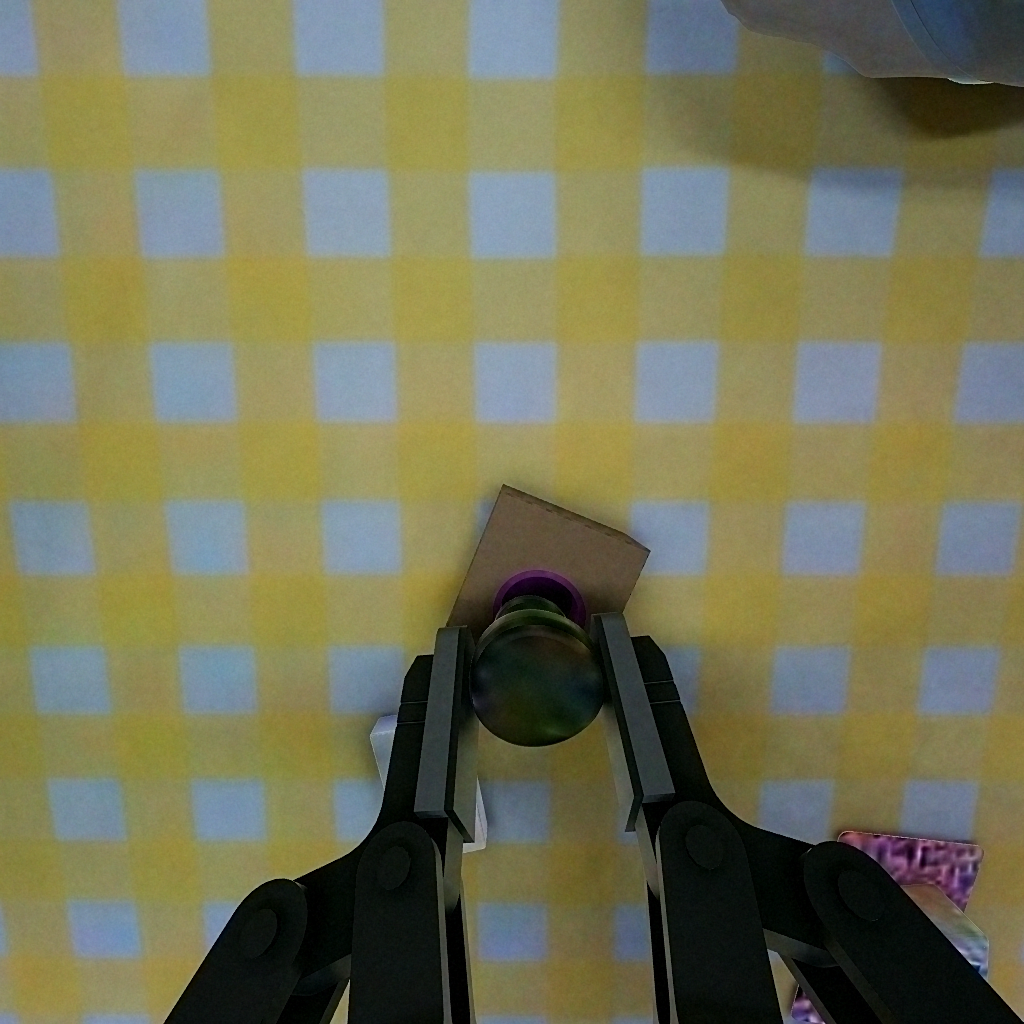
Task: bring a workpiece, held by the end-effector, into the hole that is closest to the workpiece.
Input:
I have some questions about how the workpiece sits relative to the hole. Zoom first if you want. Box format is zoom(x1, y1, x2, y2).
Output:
zoom(430, 550, 600, 720)
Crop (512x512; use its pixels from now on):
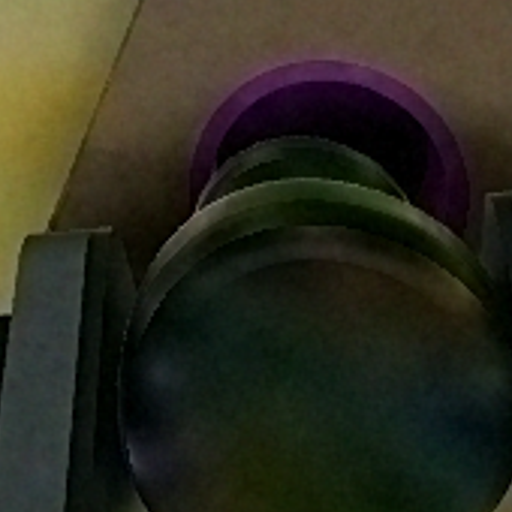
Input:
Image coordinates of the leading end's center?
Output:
x=304, y=239
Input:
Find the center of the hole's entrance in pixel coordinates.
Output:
x=329, y=194
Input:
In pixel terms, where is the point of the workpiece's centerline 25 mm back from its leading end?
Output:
x=312, y=388
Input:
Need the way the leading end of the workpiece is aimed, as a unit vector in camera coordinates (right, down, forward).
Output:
[0.02, -0.17, 0.99]
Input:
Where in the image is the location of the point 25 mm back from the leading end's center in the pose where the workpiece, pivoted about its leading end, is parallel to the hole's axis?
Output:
x=318, y=375
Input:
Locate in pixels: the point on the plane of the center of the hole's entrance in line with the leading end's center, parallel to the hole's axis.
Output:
x=301, y=208
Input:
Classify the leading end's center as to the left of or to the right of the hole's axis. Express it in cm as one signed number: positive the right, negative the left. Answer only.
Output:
-0.3
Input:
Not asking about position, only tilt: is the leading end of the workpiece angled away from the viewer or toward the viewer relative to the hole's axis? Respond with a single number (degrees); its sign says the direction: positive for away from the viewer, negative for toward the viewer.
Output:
-2
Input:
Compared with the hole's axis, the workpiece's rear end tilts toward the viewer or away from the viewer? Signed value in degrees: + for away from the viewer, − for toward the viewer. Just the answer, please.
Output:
2
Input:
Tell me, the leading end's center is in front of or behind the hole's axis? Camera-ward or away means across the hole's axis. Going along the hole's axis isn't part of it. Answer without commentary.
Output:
Behind
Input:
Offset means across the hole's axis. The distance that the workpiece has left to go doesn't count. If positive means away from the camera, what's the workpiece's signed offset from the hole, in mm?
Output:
+1 mm
